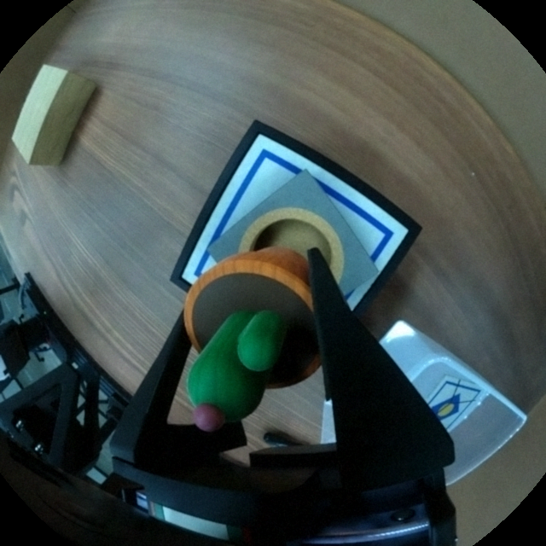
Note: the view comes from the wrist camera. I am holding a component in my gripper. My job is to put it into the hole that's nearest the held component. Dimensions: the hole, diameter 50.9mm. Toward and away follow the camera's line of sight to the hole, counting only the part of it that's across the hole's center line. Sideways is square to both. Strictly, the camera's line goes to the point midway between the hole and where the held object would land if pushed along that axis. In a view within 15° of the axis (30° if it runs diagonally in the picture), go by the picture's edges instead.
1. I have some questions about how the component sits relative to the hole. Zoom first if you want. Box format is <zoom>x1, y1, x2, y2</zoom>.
<zoom>70, 130, 370, 430</zoom>
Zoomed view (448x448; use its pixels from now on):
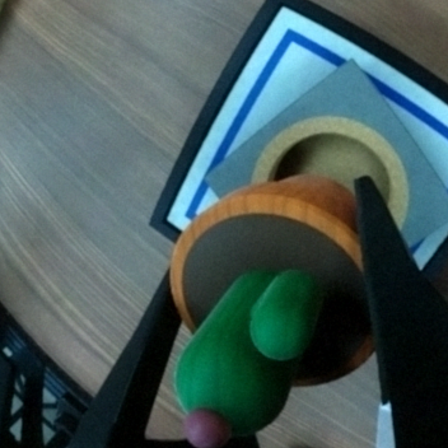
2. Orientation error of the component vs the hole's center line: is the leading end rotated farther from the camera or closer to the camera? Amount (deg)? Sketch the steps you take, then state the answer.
If it were straight, the component would be seen about 18° from end-on
It's seen about 23° from end-on
Its tail end leans 23 - 18 = 5° farther from the camera, so its leading end points closer to the camera
Answer: closer, 5 degrees
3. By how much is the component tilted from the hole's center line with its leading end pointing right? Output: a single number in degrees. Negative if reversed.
1
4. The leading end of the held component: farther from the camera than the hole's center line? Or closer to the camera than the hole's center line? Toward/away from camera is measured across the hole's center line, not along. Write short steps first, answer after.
Leading end at (311, 229), hole at (328, 197)
Gap along the axis ≈ 5.0 mm
Pushed straight in, it lands at (312, 225)
Its miss has a component of 32.2 px farther from the camera
Scale that way ≈ 2.42 px/mm
Offset = 32.2 / 2.42 = 13.3 mm
Answer: farther
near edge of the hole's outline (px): (353, 137)
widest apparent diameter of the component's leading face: 112 px
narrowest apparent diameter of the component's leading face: 103 px
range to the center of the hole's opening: 13.7 cm
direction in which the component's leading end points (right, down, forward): [0.20, -0.31, 0.93]
